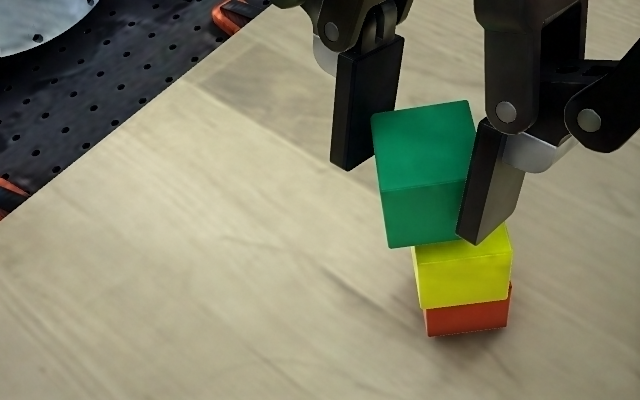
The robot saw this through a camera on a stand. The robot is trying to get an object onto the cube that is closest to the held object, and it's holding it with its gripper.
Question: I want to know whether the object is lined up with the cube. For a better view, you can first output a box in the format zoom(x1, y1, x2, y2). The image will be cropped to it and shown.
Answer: zoom(290, 80, 550, 340)
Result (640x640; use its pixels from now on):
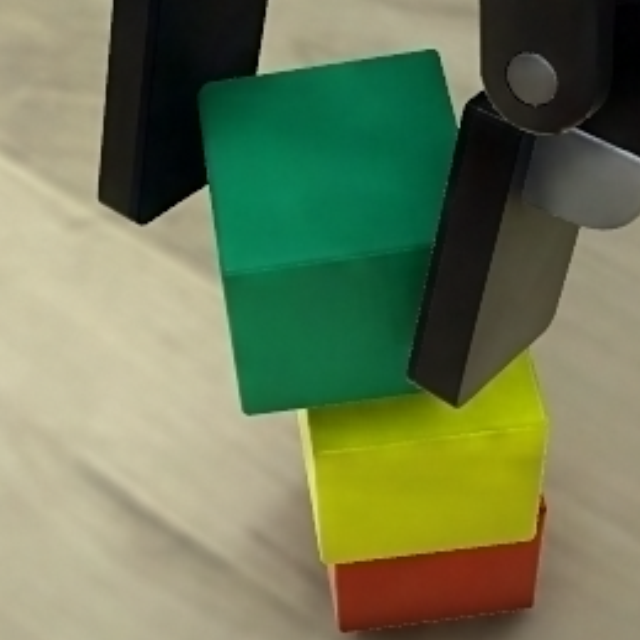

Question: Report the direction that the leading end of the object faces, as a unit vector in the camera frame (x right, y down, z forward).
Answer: [0.16, 0.59, 0.79]

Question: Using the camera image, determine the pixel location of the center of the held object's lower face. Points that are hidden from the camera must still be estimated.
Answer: (343, 307)

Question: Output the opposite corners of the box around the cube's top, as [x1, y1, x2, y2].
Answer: [280, 231, 552, 455]

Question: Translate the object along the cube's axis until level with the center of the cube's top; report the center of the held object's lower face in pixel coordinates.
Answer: (344, 321)

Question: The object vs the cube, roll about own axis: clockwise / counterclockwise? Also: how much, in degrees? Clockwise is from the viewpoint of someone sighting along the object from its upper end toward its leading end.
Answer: 0 deg

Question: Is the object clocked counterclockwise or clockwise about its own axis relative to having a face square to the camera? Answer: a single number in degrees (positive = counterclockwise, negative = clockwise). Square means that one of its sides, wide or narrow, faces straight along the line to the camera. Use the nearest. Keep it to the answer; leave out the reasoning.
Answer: +5

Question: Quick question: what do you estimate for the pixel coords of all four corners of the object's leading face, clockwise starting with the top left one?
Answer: (217, 233), (437, 202), (481, 388), (242, 419)

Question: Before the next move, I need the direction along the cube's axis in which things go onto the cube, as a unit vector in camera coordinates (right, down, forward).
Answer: [0.15, 0.60, 0.79]

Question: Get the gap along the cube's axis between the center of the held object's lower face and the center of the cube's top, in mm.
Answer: 3

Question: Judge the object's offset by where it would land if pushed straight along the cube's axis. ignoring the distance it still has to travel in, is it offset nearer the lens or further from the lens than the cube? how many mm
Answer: further from the lens, 3 mm

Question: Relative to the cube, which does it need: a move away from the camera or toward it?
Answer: toward

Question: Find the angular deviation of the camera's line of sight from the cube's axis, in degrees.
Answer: 35

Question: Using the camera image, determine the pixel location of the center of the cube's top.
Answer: (410, 339)
